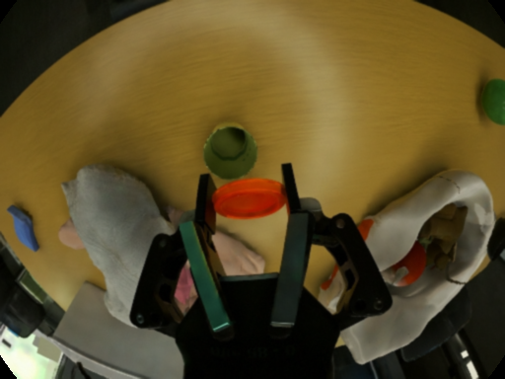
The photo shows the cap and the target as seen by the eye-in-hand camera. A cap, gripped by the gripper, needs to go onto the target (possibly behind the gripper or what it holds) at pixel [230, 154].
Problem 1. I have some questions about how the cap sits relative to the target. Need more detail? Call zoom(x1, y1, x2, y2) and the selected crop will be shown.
zoom(160, 50, 350, 240)
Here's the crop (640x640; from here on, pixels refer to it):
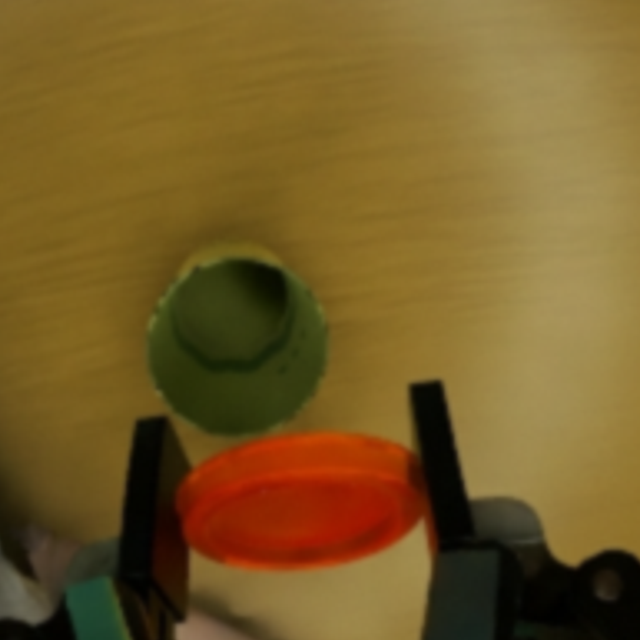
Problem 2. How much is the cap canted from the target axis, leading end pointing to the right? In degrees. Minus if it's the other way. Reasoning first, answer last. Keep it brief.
Leading end at (302, 496)
10 mm back along its center line: (306, 541)
If it were straight, that would be at (304, 522)
The difference has a component of 3.7 px to the right
At about 5.09 px/mm, that's 3.7 / 5.09 = 0.7 mm
Its back end leans asin(0.7 / 10) = 4° that way, so its leading end points to the left
Final answer: -4
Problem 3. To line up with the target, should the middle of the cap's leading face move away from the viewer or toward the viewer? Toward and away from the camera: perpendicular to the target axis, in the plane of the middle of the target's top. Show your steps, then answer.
Leading end at (302, 496), target at (237, 350)
Gap along the axis ≈ 35.4 mm
Pushed straight on, it lands at (296, 425)
Its miss has a component of 74.0 px away from the viewer
Scale that way ≈ 3.83 px/mm
Offset = 74.0 / 3.83 = 19.3 mm
Final answer: Toward
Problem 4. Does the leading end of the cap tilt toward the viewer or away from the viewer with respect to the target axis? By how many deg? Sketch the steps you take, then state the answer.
Leading end at (302, 496)
10 mm back along its center line: (306, 541)
If it were straight, that would be at (304, 522)
The difference has a component of 24.4 px away from the viewer
At about 4.31 px/mm, that's 24.4 / 4.31 = 5.7 mm
Its back end leans asin(5.7 / 10) = 35° that way, so its leading end points toward the viewer
Final answer: 35° toward
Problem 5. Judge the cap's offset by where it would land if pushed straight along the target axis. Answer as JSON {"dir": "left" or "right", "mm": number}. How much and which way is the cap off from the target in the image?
{"dir": "right", "mm": 14.8}
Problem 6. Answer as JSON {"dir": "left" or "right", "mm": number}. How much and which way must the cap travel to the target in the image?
{"dir": "left", "mm": 14.8}
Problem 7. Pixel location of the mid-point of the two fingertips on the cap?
(293, 416)
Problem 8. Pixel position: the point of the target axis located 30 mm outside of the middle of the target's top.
(230, 397)
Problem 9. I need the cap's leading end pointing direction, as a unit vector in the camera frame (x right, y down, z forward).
[-0.10, -0.88, 0.46]
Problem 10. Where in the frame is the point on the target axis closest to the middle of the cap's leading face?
(228, 408)
